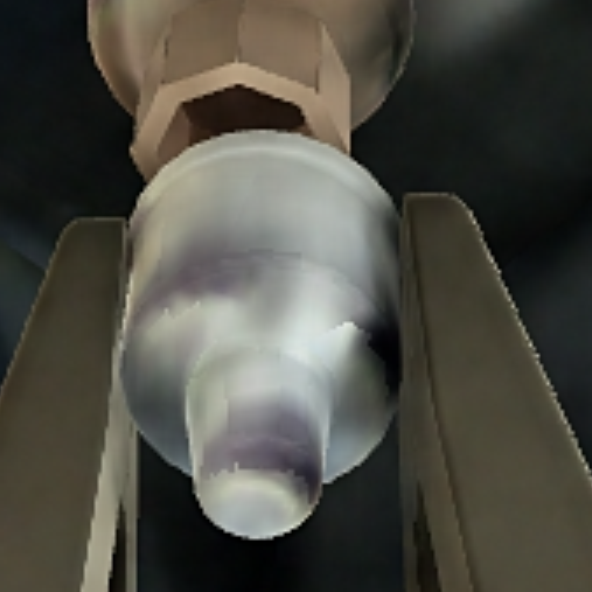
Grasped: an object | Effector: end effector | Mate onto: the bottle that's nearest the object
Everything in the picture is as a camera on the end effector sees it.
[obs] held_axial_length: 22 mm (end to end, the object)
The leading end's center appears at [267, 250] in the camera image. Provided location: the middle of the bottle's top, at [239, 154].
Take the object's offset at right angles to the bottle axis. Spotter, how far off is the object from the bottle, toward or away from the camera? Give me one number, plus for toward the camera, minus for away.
-5.9 mm

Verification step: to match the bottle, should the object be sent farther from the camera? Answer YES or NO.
NO

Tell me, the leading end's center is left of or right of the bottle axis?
Right

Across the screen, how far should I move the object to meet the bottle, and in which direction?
2.1 mm to the left

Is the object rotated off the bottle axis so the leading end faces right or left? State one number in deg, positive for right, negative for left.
-1

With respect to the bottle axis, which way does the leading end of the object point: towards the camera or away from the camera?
Away

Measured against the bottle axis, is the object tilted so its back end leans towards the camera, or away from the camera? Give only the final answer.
Towards

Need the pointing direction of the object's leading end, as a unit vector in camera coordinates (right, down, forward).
[0.07, -0.40, 0.91]

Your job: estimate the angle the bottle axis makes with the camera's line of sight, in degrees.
35°

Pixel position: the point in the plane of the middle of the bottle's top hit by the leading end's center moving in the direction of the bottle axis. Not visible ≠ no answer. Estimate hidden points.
[268, 238]
